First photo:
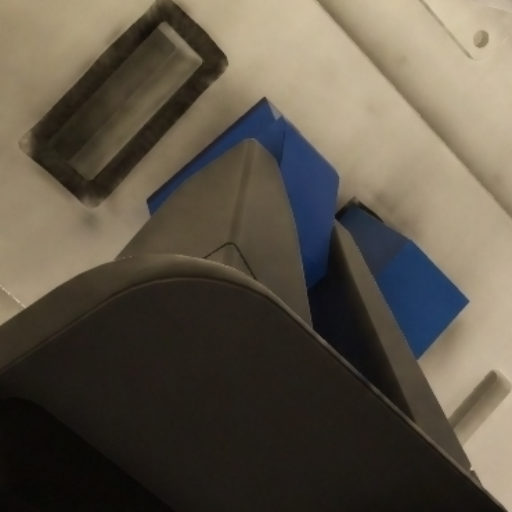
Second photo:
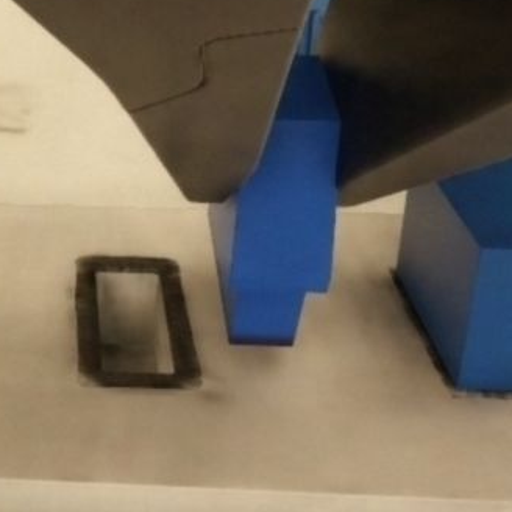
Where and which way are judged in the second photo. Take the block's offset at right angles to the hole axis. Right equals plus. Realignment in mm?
-11.9 mm
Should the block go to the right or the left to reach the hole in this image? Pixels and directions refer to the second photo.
The left
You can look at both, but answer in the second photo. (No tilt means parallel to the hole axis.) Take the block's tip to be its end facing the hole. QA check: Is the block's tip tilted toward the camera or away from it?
The tip is tilted 16° away from the camera.
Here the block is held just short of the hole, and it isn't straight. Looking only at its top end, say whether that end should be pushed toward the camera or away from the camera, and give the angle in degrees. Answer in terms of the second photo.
Away from the camera, 16°
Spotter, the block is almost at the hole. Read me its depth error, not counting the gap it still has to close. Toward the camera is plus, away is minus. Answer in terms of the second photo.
-4.0 mm
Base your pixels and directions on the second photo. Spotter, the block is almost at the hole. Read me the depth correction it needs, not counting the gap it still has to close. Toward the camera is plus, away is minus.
+4.0 mm
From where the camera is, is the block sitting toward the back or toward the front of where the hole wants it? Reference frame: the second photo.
back
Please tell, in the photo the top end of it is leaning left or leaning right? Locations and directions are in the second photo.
right
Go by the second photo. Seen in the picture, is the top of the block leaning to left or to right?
right
